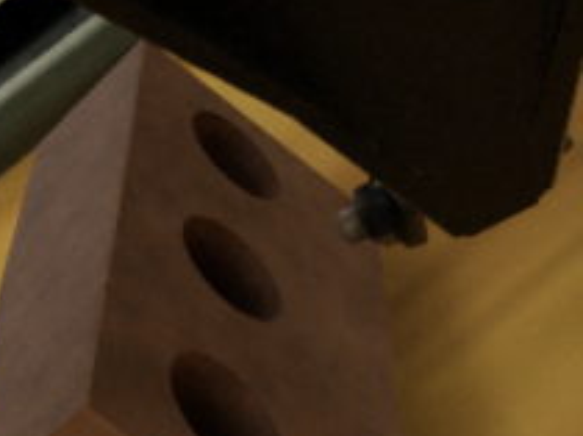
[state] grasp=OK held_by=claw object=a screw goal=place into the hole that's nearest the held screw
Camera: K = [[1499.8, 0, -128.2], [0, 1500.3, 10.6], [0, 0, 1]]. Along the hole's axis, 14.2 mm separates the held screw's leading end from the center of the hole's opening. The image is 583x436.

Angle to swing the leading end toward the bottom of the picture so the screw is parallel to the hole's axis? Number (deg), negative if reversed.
15
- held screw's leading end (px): (344, 229)
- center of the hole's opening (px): (232, 267)
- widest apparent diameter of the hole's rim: 135 px
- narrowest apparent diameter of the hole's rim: 56 px
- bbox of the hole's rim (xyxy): [182, 215, 281, 321]
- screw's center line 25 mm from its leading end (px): (547, 140)
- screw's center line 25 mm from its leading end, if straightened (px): (508, 91)
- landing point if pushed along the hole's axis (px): (261, 300)
